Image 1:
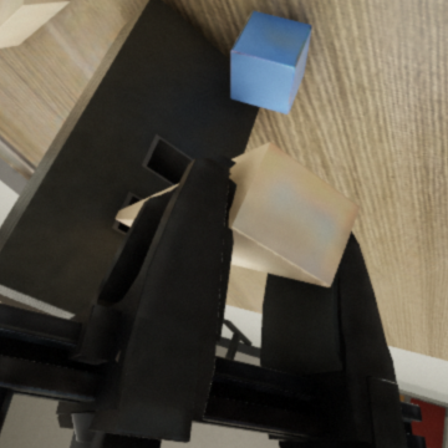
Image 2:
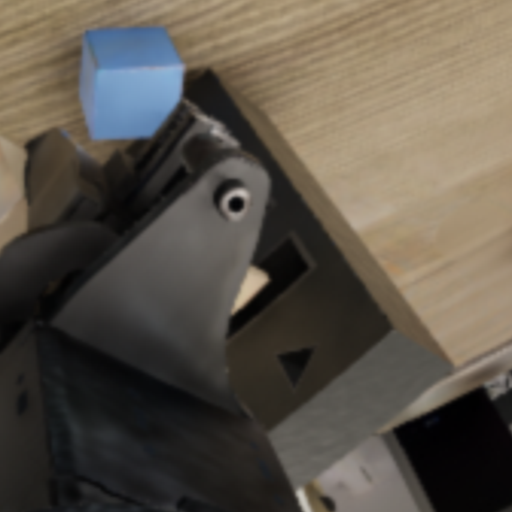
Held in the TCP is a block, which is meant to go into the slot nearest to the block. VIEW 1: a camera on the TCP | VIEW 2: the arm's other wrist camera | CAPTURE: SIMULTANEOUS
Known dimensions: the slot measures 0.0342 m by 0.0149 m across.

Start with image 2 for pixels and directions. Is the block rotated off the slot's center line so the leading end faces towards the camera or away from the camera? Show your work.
If it were straight, the block would be seen about 45° from end-on
It's seen about 40° from end-on
Its back end leans 45 - 40 = 5° towards the camera, so its leading end points away from the camera
So: away
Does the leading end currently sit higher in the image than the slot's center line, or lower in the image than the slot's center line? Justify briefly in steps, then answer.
Leading end at (233, 309), slot at (255, 291)
Gap along the axis ≈ 4.9 mm
Pushed straight in, it lands at (244, 315)
Its miss has a component of 27.0 px down in the image
Scale that way ≈ 3.46 px/mm
Offset = 27.0 / 3.46 = 7.8 mm
So: lower
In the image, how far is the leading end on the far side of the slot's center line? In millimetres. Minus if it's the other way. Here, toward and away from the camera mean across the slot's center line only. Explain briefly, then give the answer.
Image 2: leading end at (233, 309), slot at (255, 291)
Image 1: leading end at (148, 231), slot at (160, 231)
Let g be the gap along the axis, d the offset away from image 2's camera, and s the offset downward in image 2
s ≈ 7.8 mm
In image 2 it looks 2.5 mm out along the axis: 0.7 g + 0.72 d - 0.02 s = 2.5
In image 1 it looks -0.9 mm across the axis (down is positive): -0.97 d - 0.24 s = -0.9
Solving: g = 4.8 mm, d = -1.0 mm
So: -1.0
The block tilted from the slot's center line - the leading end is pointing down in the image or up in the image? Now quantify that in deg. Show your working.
Leading end at (233, 309)
50 mm back along its center line: (105, 265)
If it were straight, that would be at (108, 238)
The difference has a component of 24.4 px down in the image
At about 4.05 px/mm, that's 24.4 / 4.05 = 6.0 mm
Its back end leans asin(6.0 / 50) = 7° that way, so its leading end points up in the image
So: up, 7 deg
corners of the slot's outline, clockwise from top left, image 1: (132, 195), (197, 233), (186, 265), (117, 228)
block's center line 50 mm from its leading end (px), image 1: (209, 227)
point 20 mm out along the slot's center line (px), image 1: (186, 225)
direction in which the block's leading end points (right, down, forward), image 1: [-0.52, 0.13, 0.85]
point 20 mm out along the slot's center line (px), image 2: (212, 265)
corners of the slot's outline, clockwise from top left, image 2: (205, 310), (289, 236), (310, 268), (221, 345)
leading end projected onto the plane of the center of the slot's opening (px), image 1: (142, 233)
